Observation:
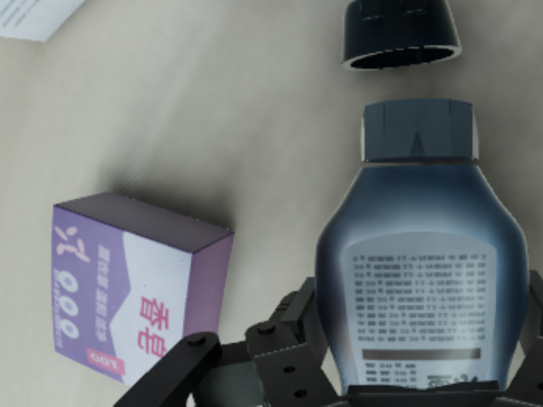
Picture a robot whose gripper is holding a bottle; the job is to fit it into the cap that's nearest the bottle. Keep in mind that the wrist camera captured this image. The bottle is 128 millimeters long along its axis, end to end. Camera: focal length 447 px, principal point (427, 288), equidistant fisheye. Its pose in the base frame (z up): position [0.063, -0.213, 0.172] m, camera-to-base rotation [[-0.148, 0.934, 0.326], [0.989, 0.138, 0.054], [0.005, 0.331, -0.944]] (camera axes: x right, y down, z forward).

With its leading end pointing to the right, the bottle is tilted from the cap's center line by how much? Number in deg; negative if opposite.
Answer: 6
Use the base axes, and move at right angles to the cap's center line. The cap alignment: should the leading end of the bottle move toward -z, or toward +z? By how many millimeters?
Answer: Unclear from this view: somewhere between 19 mm -z and 5 mm -z. A closer look or another angle would help.
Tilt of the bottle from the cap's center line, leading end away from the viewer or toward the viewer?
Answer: away
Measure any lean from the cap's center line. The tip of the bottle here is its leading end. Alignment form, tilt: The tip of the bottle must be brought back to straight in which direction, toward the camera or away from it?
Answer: The tip must be brought back 7° toward the camera.
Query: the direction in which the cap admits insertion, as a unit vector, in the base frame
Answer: [-0.96, -0.27, 0.01]
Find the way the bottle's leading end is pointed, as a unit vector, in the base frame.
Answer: [-0.98, -0.16, -0.10]
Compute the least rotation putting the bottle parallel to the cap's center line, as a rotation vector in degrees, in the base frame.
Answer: [-2, 6, 6]
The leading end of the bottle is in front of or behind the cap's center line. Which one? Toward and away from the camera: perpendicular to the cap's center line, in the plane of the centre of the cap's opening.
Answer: in front
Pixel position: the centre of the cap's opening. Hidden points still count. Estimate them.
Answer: (402, 58)
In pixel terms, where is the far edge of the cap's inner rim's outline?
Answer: (403, 66)
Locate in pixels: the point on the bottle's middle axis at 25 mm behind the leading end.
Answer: (420, 189)
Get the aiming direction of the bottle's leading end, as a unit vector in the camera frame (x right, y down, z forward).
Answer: [-0.02, -0.97, -0.23]
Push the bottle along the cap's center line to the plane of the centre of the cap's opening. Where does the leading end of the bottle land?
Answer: (411, 50)
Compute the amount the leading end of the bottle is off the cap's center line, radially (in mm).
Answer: 14 mm
